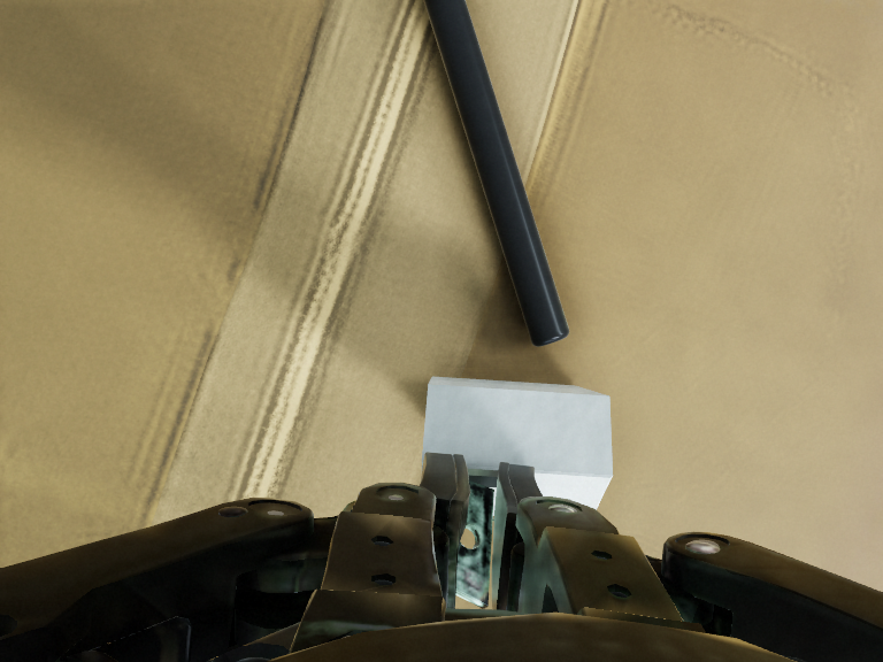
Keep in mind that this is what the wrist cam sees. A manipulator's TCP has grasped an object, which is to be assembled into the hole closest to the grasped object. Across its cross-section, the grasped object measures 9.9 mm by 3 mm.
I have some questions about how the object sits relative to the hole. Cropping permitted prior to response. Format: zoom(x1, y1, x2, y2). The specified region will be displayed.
zoom(390, 430, 600, 640)
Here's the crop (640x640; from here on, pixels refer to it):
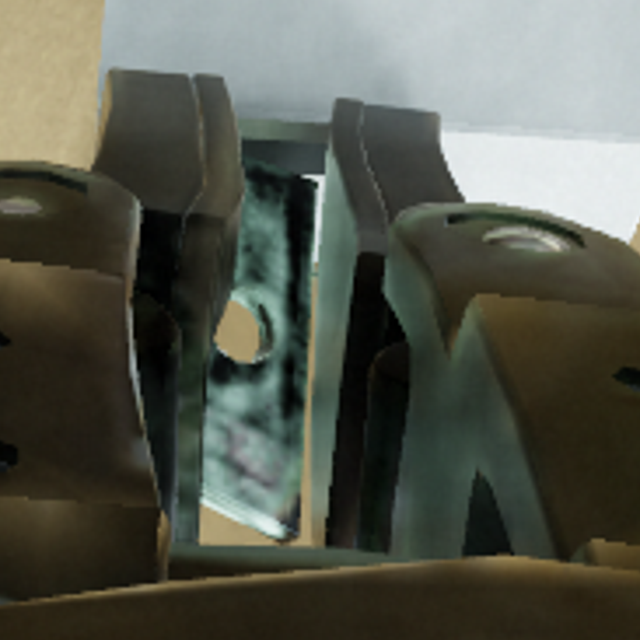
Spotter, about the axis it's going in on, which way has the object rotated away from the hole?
Clockwise
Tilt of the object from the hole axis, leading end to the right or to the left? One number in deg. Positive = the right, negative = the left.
0.4
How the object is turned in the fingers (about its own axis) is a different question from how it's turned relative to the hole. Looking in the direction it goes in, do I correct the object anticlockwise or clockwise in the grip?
anticlockwise
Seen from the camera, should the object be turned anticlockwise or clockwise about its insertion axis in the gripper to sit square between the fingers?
Anticlockwise
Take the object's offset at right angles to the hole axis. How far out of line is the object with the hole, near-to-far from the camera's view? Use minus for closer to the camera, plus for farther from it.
-2.7 mm
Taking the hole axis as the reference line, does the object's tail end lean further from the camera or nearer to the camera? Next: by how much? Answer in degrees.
further, 1.3°
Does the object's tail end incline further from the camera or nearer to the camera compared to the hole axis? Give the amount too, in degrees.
further, 1.3°
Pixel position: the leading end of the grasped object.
[249, 153]
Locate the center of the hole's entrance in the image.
[245, 154]
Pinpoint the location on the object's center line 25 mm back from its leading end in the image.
[227, 520]
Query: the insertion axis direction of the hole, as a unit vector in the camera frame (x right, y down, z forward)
[0.07, -0.85, 0.52]
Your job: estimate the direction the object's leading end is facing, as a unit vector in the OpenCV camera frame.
[0.07, -0.86, 0.50]
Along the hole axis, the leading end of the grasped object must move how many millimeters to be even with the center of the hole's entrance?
1.0 mm
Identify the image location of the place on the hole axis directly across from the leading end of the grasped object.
[244, 168]
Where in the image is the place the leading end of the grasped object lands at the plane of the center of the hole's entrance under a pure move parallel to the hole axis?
[249, 140]
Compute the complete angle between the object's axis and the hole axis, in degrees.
1.4°
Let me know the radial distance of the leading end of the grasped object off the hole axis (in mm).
2.7 mm
